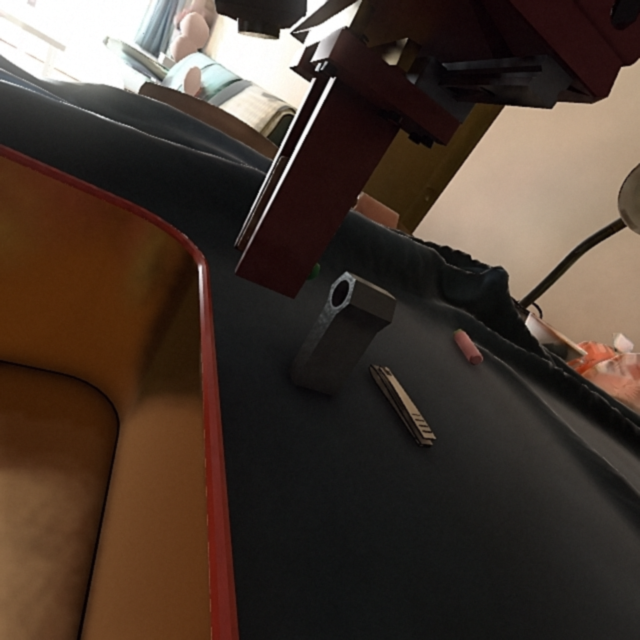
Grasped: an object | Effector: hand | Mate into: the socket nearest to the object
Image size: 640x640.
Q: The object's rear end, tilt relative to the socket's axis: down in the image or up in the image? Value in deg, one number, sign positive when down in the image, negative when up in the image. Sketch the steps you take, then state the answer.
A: Leading end at [318, 272]
10 mm back along its center line: [295, 265]
If it were straight, that would be at [297, 262]
The difference has a component of 2.9 px down in the image
At about 2.55 px/mm, that's 2.9 / 2.55 = 1.1 mm
Its rear end leans asin(1.1 / 10) = 6° that way, so its leading end points up in the image
So: 6

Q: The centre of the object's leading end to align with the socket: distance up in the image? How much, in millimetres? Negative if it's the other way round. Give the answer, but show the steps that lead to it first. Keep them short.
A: Leading end at [318, 272], socket at [340, 293]
Gap along the axis ≈ 12.3 mm
Pushed straight in, it lands at [341, 284]
Its miss has a component of 9.3 px up in the image
Scale that way ≈ 2.39 px/mm
Offset = 9.3 / 2.39 = 3.9 mm
So: -3.9

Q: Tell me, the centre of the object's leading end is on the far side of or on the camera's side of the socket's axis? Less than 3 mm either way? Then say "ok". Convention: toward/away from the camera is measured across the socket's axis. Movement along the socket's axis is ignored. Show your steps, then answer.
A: Leading end at [318, 272], socket at [340, 293]
Gap along the axis ≈ 12.3 mm
Pushed straight in, it lands at [341, 284]
Its miss has a component of 2.4 px away from the camera
Scale that way ≈ 1.17 px/mm
Offset = 2.4 / 1.17 = 2.1 mm
So: ok

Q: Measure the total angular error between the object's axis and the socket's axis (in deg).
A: 7
